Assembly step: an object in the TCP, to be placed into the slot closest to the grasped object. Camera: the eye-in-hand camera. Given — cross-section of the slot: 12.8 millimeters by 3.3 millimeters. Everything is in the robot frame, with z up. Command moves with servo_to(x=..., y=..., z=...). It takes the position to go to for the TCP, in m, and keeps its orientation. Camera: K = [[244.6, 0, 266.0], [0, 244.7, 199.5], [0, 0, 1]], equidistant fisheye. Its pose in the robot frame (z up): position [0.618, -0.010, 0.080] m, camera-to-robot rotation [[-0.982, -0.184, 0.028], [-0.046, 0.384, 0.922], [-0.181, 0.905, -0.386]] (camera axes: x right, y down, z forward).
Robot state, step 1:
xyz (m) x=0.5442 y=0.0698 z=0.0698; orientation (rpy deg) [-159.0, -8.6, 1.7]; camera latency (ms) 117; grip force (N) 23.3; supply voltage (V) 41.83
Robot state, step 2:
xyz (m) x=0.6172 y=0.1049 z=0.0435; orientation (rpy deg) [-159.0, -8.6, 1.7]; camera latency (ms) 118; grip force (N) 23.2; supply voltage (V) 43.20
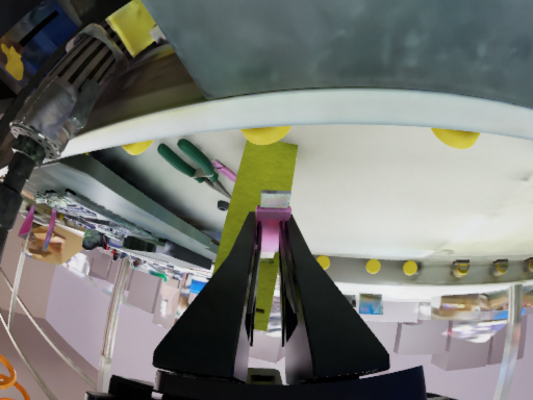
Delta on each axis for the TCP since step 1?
x=0.0730 y=0.0351 z=-0.0263

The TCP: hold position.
servo_to(x=0.6172, y=0.1049, z=0.0435)

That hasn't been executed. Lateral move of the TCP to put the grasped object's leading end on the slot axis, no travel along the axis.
servo_to(x=0.6170, y=0.1049, z=0.0455)
